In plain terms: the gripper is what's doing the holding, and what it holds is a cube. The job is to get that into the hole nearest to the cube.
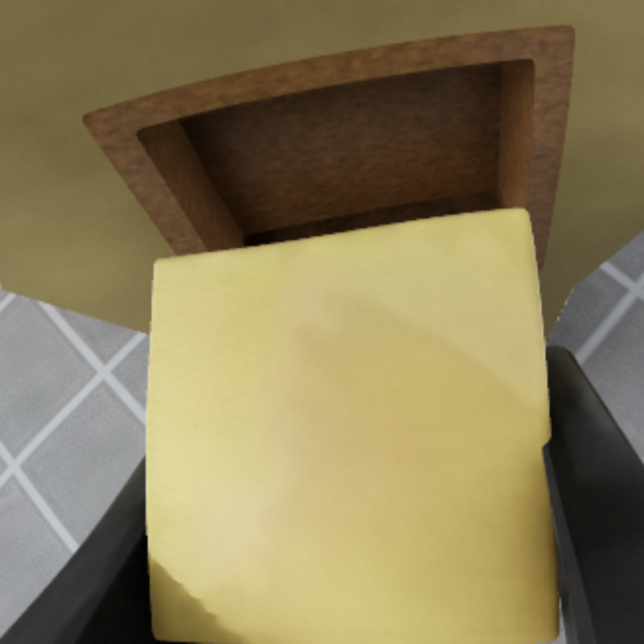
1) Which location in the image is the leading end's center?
(376, 291)
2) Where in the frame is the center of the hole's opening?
(364, 203)
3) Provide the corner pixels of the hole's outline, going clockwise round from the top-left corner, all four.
(132, 131), (544, 48), (518, 261), (247, 311)
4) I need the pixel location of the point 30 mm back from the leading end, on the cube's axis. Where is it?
(389, 575)
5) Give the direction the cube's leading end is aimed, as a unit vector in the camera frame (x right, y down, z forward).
[-0.03, -0.98, 0.20]
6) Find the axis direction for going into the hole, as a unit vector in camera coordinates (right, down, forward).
[-0.12, -0.93, 0.35]
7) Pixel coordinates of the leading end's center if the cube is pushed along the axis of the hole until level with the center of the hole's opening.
(360, 205)
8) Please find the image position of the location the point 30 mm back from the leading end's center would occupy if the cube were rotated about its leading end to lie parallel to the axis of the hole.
(421, 571)
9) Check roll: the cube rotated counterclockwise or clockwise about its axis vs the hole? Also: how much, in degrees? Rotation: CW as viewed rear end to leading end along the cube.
counterclockwise, 7°
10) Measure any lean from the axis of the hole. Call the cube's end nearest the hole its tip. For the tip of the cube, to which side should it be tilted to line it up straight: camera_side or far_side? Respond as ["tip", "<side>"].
["tip", "far_side"]
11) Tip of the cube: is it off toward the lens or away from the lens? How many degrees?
Toward the lens, 8°
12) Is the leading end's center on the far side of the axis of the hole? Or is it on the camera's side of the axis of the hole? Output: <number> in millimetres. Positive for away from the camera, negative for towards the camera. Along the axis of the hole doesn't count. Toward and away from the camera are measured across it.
+0.2
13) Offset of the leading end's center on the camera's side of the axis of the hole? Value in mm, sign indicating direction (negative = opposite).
-0.2
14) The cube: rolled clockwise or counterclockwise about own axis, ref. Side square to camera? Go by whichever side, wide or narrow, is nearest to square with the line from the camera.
counterclockwise
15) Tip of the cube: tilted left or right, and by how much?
Right by 6°
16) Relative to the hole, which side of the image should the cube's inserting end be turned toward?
Left
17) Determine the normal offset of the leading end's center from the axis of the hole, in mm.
0.5 mm
